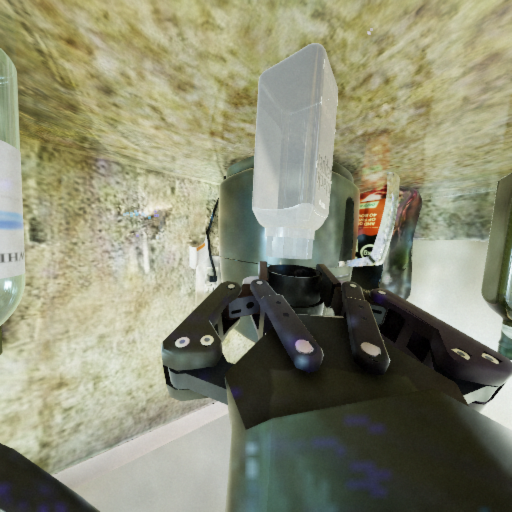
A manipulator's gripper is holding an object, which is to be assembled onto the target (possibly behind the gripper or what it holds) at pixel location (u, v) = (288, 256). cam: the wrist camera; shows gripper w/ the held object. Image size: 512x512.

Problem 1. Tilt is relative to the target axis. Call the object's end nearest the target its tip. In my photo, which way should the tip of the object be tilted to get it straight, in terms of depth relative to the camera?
Away from the camera
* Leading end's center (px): x=293, y=269
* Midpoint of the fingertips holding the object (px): x=290, y=271
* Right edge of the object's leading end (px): x=321, y=271
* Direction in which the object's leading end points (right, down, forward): [0.04, -0.99, -0.15]
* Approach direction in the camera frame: [0.06, -1.00, -0.08]
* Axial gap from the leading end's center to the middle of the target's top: 10.1 mm
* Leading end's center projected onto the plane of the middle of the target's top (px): x=294, y=257
